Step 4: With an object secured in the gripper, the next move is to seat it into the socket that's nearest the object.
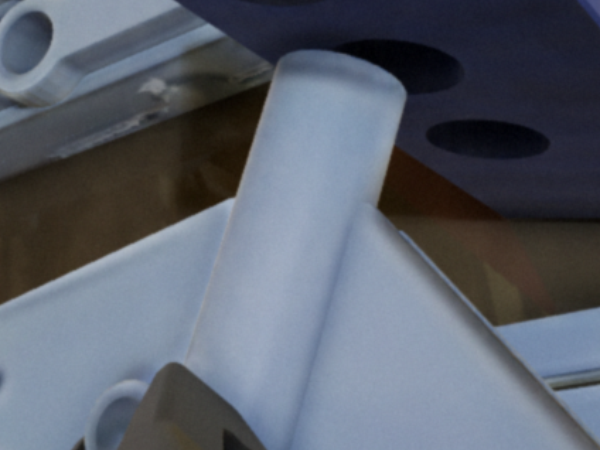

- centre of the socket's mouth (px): (393, 68)
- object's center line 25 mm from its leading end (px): (302, 213)
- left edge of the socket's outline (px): (323, 60)
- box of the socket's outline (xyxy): [323, 39, 465, 94]
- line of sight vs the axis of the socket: 68°
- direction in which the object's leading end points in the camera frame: [0.30, -0.92, 0.25]
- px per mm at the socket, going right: 5.9
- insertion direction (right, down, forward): [0.17, -0.95, 0.26]
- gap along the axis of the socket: 3.3 mm
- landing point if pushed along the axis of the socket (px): (344, 61)
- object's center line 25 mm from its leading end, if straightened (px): (321, 217)

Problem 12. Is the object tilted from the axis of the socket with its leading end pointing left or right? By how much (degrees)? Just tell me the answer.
7° right

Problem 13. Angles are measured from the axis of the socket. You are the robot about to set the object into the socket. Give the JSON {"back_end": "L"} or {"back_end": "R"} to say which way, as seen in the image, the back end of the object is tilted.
{"back_end": "L"}
